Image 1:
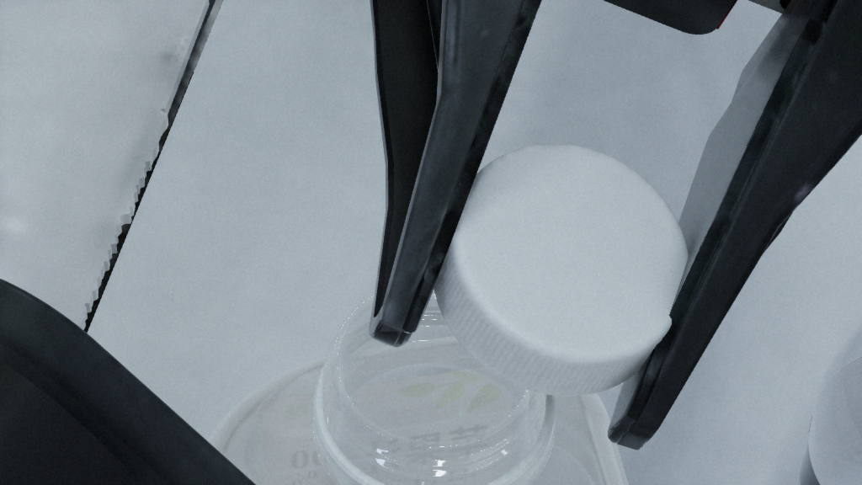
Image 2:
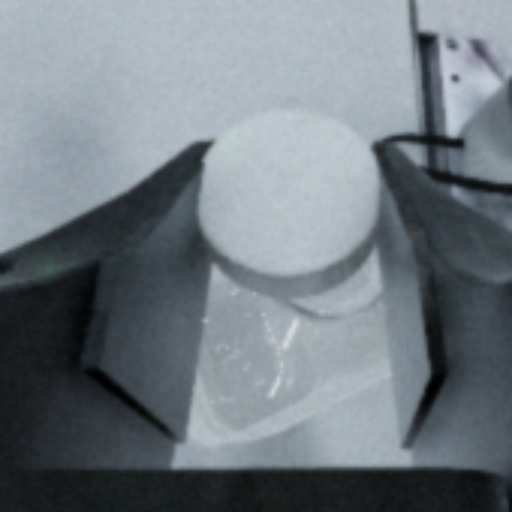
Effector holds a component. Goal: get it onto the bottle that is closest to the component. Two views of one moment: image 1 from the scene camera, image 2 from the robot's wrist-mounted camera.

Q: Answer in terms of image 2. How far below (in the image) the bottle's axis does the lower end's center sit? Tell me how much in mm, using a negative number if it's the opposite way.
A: 4.1

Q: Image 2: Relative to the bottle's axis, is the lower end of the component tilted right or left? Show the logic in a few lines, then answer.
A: Lower end at (291, 212)
10 mm back along its center line: (288, 190)
If it were straight, that would be at (301, 195)
The difference has a component of 12.7 px left
At about 4.8 px/mm, that's 12.7 / 4.8 = 2.6 mm
Its tail end leans asin(2.6 / 10) = 15° that way, so its lower end points right
=> Right

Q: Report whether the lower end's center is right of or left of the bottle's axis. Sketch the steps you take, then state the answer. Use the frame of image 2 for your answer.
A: Lower end at (291, 212), bottle at (340, 231)
Gap along the axis ≈ 21.3 mm
Pushed straight on, it lands at (273, 241)
Its miss has a component of 67.6 px left
Scale that way ≈ 3.88 px/mm
Offset = 67.6 / 3.88 = 17.4 mm
=> Left

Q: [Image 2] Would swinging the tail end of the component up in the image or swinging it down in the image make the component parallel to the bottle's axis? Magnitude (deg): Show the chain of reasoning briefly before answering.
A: Lower end at (291, 212)
10 mm back along its center line: (288, 190)
If it were straight, that would be at (301, 195)
The difference has a component of 4.4 px up in the image
At about 4.54 px/mm, that's 4.4 / 4.54 = 1.0 mm
Its tail end leans asin(1.0 / 10) = 6° that way, so its lower end points down in the image
=> Down, 6 deg
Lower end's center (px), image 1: (550, 284)
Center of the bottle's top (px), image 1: (435, 360)
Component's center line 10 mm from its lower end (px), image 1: (569, 255)
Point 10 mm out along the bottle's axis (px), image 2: (352, 218)
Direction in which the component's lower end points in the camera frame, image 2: [0.02, 0.52, 0.86]
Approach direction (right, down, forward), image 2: [-0.25, 0.42, 0.87]
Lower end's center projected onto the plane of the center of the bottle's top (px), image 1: (543, 363)
